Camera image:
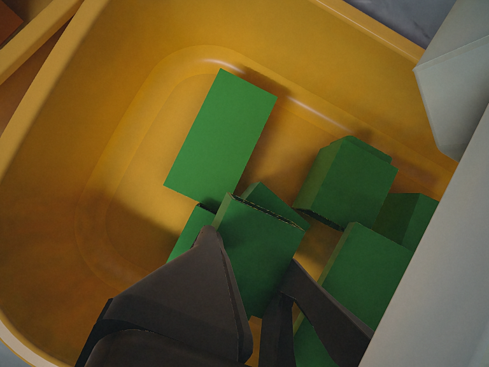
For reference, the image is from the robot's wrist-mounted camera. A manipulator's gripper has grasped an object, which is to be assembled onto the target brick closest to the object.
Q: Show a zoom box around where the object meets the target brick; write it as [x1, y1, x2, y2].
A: [60, 77, 350, 367]
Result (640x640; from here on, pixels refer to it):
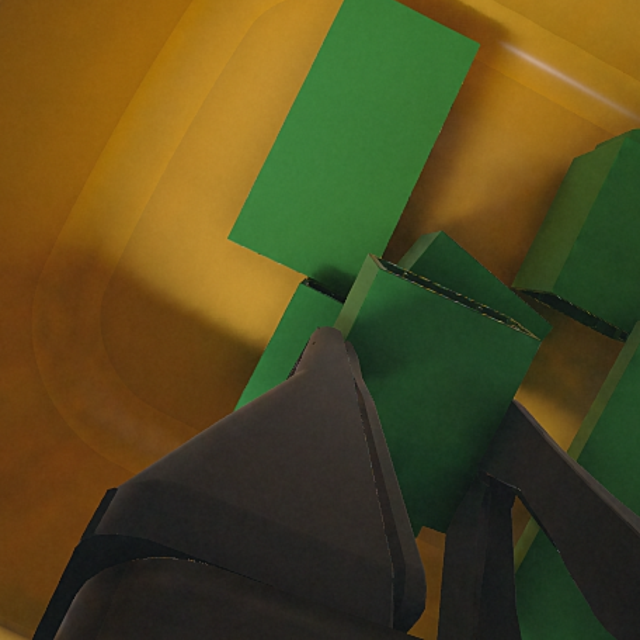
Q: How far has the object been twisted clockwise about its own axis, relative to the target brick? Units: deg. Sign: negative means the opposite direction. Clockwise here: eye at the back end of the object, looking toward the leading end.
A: -2
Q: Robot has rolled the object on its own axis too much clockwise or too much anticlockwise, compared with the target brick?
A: anticlockwise
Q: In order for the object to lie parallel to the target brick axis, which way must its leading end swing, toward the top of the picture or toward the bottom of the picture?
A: Down
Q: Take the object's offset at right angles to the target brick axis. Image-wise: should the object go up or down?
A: Down
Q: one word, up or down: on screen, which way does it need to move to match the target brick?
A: down
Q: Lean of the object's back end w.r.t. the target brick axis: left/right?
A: Right
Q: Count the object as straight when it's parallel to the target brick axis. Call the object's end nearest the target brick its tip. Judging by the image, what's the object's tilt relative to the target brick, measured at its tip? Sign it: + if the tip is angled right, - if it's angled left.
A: -4°
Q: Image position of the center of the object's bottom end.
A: [399, 375]
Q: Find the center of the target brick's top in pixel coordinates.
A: [326, 401]
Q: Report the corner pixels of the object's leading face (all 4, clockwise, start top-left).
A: [368, 252], [512, 318], [427, 489], [281, 434]
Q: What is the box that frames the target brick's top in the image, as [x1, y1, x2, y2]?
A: [209, 280, 438, 522]
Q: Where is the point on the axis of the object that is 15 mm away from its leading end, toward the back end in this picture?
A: [414, 404]
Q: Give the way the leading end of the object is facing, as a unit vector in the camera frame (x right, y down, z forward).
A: [-0.18, -0.14, 0.97]
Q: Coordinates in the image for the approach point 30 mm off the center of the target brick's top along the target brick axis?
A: [326, 440]
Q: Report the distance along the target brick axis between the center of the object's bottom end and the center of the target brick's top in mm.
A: Hard to tell when looking along the axis: about 2 to 17 mm. A look from the side would settle it.
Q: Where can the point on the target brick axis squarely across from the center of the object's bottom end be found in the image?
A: [326, 411]
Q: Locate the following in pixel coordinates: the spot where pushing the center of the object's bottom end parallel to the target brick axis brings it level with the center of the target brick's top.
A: [394, 367]
